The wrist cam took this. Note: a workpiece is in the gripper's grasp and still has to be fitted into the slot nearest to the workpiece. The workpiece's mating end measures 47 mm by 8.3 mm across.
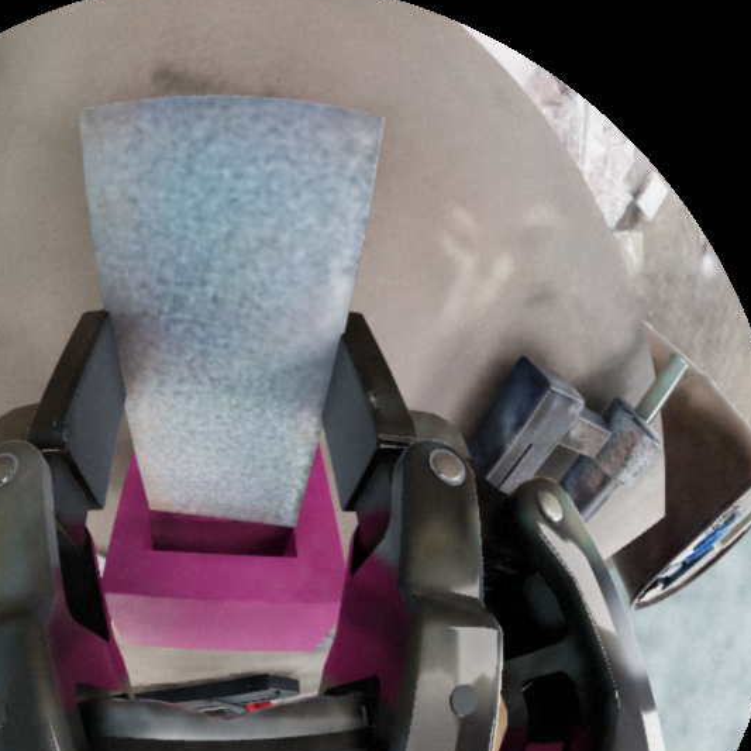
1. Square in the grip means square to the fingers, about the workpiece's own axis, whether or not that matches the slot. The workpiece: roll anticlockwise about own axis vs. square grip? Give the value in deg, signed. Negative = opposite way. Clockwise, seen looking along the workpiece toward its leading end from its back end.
-9
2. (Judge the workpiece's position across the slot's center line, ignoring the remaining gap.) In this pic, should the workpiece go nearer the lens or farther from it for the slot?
Nearer
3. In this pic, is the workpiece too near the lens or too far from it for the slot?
Too far
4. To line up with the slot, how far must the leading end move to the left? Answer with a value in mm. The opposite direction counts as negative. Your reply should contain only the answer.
0
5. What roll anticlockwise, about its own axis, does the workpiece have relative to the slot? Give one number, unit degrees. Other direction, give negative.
-7
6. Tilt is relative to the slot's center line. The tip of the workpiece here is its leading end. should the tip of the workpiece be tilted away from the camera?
no
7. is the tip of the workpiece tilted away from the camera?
yes
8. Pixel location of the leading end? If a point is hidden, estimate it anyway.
(223, 508)
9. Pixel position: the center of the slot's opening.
(221, 537)
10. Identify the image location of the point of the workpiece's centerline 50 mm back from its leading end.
(224, 374)
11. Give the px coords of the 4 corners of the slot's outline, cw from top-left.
(148, 517), (293, 525), (297, 557), (142, 549)
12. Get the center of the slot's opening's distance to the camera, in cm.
12.9 cm
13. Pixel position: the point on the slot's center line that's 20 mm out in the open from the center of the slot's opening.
(225, 498)
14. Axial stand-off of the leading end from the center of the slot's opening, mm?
13 mm
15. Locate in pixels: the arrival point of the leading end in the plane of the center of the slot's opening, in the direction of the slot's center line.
(220, 533)
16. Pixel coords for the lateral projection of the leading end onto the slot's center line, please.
(223, 512)
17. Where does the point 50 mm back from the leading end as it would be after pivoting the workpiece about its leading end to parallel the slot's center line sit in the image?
(238, 368)
